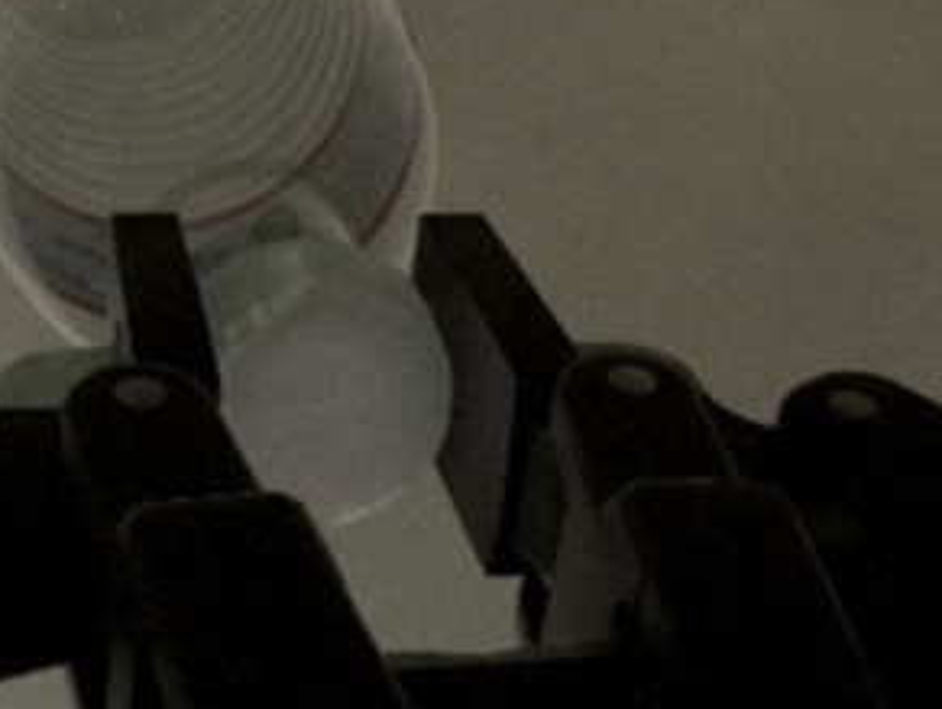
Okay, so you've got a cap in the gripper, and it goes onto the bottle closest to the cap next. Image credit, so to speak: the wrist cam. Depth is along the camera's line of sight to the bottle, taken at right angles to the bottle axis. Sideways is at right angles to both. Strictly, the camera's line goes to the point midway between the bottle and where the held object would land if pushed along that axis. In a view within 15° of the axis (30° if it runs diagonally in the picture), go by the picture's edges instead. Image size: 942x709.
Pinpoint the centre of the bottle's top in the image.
(264, 322)

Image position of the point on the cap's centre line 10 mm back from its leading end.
(316, 411)

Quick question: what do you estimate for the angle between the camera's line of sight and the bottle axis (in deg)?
29 deg

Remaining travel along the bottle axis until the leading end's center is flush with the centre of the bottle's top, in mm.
2.3 mm

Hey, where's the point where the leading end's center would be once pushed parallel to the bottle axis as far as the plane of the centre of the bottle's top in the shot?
(295, 351)

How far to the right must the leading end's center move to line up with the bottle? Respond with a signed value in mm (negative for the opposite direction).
-2.0

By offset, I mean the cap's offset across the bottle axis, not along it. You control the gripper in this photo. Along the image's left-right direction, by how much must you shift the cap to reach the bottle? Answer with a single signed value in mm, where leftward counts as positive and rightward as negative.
+2.0 mm

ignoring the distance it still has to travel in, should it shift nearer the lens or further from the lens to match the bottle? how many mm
nearer the lens, 4.5 mm

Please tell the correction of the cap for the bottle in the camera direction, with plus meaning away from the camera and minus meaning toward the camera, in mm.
-4.5 mm
